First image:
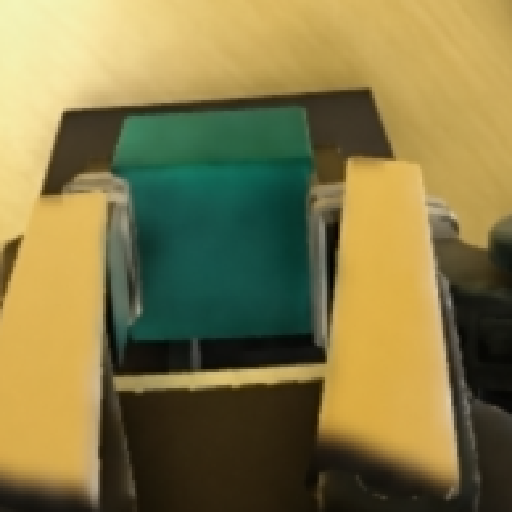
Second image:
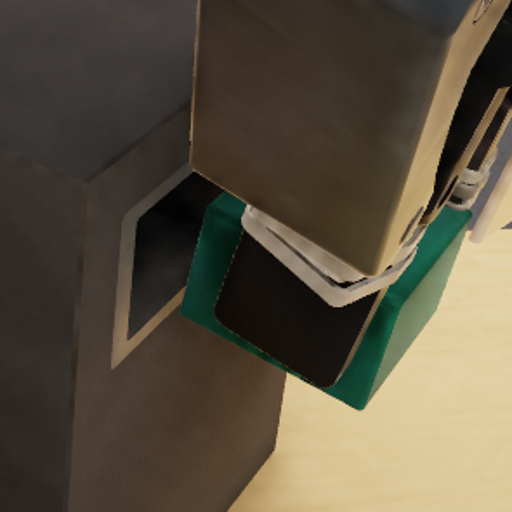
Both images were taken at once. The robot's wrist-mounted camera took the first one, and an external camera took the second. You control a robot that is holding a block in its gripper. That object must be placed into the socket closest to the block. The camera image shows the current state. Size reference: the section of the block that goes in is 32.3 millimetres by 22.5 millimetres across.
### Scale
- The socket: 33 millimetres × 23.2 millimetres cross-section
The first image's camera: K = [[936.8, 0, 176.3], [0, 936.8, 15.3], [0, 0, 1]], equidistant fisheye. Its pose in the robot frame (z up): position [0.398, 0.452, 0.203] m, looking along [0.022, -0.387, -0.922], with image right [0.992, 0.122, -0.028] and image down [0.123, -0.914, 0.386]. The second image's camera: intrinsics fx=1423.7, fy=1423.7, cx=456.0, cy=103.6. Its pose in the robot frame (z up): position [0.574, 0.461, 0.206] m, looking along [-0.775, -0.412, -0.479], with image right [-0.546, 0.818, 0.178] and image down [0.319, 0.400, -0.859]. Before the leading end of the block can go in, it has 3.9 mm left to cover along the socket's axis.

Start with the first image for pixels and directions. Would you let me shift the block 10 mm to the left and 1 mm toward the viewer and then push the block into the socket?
No. That move goes the wrong way. Tilt the block's back end 7 deg toward the viewer, pivoting on its leading end. Shift the block 10 mm to the right and 1 mm toward the viewer. Then guide it straight in.
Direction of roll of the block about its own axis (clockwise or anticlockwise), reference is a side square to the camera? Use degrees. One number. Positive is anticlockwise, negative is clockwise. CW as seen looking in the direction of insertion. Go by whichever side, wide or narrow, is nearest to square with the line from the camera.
-3
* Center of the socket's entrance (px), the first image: (281, 320)
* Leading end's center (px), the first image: (224, 304)
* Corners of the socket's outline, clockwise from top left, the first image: (192, 287), (362, 274), (380, 355), (191, 370)
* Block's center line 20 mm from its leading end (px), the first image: (217, 208)
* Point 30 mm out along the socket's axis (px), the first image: (276, 186)
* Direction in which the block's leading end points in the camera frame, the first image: [0.09, 0.96, 0.27]
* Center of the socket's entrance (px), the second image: (188, 230)
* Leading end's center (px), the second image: (240, 215)
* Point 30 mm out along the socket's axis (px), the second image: (357, 297)
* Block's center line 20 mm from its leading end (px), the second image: (346, 269)
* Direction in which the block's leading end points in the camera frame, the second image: [-0.89, -0.42, 0.18]
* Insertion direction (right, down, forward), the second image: [-0.92, -0.32, 0.24]
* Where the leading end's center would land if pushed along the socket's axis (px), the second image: (219, 207)
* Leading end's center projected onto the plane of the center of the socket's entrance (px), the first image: (226, 320)
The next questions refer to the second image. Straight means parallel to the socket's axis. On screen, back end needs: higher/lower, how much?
Higher, 5°
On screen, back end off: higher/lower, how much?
Lower, 5°
